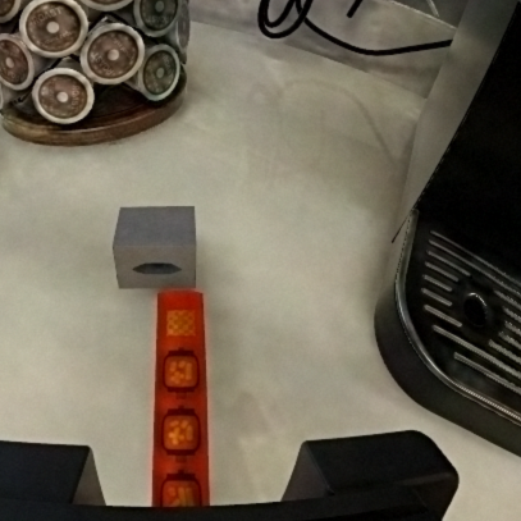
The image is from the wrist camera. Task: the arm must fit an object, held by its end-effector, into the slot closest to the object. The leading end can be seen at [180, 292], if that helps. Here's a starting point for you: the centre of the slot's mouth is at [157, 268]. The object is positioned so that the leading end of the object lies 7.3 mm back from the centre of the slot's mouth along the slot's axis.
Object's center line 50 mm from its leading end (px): [180, 387]
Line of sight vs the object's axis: 55°
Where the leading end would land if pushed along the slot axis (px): [180, 282]
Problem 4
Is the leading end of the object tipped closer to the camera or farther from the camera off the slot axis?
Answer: Closer
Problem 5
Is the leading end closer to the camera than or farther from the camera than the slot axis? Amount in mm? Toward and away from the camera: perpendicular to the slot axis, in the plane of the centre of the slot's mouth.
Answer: Farther, 8.6 mm
